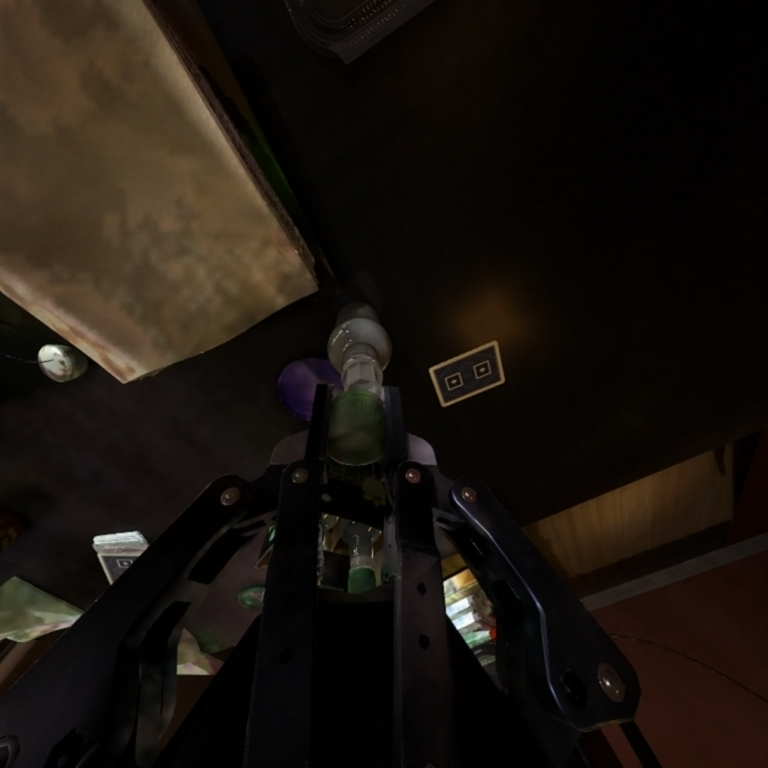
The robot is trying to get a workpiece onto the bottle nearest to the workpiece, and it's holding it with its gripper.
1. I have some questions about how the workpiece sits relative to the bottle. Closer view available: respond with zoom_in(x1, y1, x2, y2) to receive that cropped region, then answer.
zoom_in(320, 370, 430, 480)
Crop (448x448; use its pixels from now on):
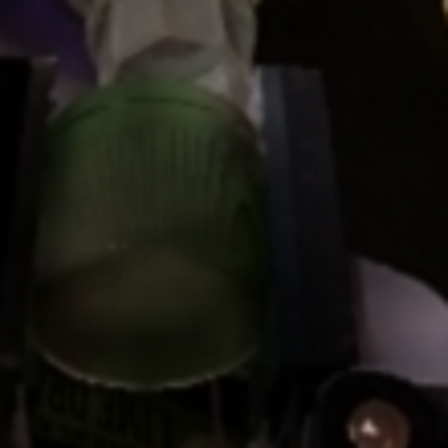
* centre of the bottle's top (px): (176, 98)
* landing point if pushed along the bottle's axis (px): (151, 100)
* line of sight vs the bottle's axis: 29 degrees
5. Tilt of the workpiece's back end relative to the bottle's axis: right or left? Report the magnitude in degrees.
2 degrees left
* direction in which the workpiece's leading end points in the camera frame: [-0.08, -0.66, 0.74]
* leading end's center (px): (153, 155)
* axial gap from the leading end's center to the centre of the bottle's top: 1.29 cm
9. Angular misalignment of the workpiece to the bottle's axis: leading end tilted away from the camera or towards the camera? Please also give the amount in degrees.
15 degrees towards
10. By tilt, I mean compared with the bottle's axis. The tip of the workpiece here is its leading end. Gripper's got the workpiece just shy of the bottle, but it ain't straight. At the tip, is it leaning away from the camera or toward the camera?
Toward
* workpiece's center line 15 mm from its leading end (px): (152, 261)
